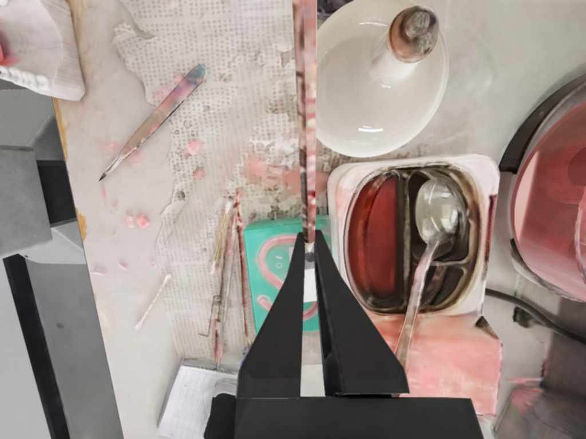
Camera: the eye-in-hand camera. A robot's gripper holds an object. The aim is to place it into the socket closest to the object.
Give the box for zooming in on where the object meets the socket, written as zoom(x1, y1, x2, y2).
zoom(260, 200, 360, 300)
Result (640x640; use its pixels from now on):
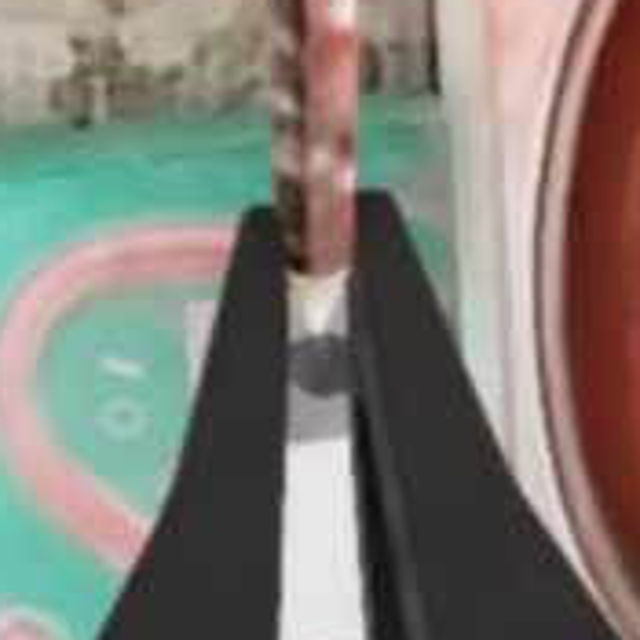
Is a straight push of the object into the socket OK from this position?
No. Tilt the object's rear end 2° away from the camera, pivoting on its leading end. Shift the object 0.6 mm right and 10.4 mm away from the camera. Then guide it straight in.
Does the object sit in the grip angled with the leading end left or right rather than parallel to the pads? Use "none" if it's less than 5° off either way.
none
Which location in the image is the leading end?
[318, 333]
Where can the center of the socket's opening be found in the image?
[324, 364]
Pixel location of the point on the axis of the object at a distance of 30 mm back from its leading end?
[314, 94]
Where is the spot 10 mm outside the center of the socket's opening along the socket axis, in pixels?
[325, 299]
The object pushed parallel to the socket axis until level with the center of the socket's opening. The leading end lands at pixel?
[317, 445]
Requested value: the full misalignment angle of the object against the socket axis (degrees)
2°
